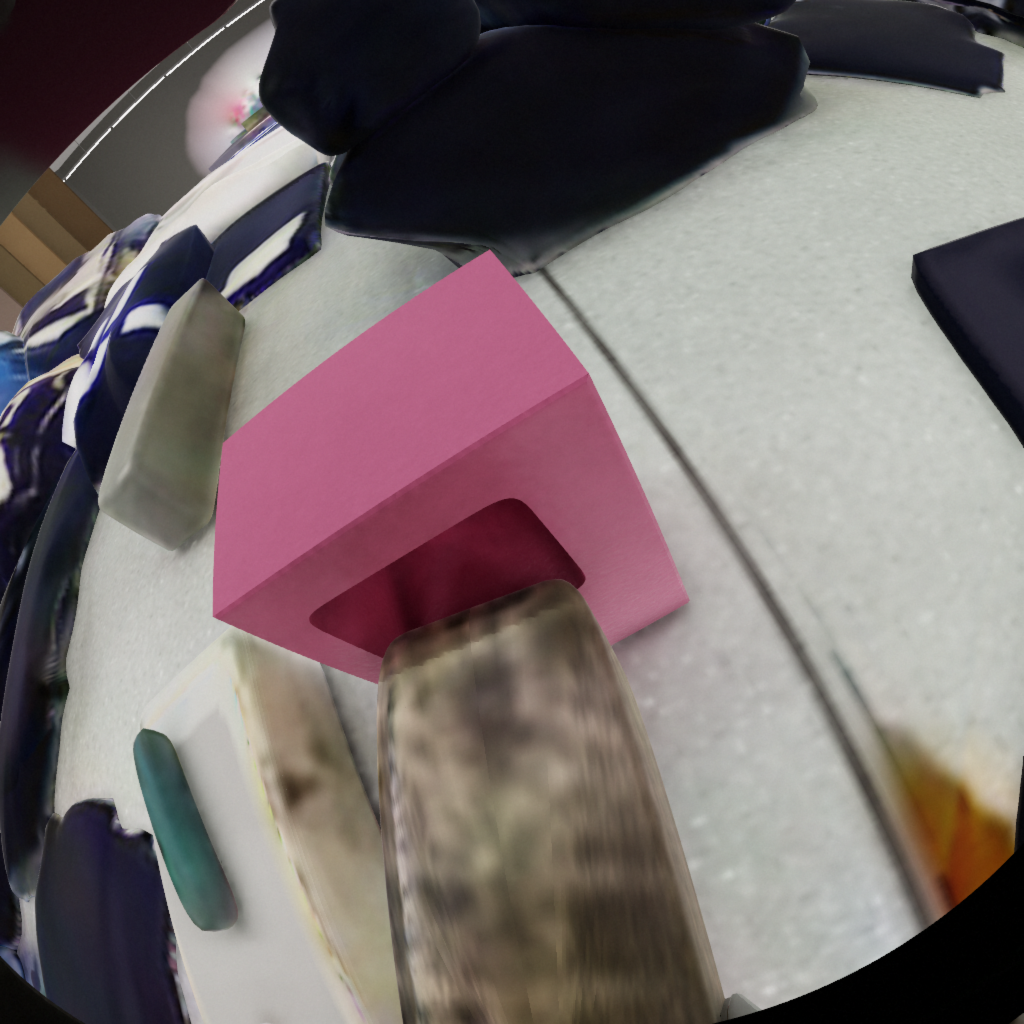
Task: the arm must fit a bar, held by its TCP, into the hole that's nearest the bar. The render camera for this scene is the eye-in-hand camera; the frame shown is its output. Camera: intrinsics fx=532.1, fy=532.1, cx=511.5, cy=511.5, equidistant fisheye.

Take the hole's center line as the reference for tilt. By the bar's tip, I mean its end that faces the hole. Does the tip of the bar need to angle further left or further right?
Further left

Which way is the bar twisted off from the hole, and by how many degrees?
Clockwise, 5°

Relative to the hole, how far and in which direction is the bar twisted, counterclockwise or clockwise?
It's twisted 5° clockwise.

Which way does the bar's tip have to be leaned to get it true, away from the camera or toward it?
Toward

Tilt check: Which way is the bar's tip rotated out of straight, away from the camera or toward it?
The tip is rotated 6° away from the camera.

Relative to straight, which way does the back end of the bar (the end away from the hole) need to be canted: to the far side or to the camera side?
Far side

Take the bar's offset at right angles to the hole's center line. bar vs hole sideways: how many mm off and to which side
7.4 mm, right

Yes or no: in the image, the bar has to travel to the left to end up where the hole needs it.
Yes

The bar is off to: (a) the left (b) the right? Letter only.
b

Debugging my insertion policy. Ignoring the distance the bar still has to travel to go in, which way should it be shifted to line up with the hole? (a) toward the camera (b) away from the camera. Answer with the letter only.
a
